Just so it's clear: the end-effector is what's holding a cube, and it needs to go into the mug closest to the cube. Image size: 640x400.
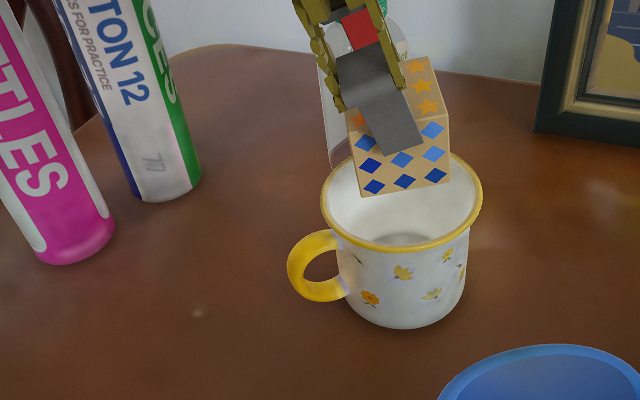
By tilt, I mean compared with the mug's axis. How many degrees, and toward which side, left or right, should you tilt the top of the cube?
4 degrees, right

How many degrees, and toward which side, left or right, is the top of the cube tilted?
4 degrees, left

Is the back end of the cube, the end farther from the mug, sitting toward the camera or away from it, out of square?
Toward the camera

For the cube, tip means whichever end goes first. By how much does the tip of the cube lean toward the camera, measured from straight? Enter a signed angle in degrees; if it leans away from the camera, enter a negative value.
-7°

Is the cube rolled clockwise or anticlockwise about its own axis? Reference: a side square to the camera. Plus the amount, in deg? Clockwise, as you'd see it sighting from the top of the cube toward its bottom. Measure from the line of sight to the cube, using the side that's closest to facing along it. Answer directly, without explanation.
Anticlockwise, 4 degrees

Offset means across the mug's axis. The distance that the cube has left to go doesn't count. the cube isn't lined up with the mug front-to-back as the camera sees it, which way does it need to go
forward, toward the camera

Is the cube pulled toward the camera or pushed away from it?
pushed

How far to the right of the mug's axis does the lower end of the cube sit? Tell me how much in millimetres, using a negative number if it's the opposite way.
-0.1

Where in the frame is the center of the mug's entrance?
[399, 190]

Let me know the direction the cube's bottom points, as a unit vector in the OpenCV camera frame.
[0.19, 0.65, 0.74]

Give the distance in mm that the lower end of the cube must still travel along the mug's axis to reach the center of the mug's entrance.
13.9 mm

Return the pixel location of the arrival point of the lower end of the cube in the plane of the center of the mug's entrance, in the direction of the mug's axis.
[399, 176]

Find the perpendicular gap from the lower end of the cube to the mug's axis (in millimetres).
14.1 mm

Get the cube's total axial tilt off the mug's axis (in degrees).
8 degrees
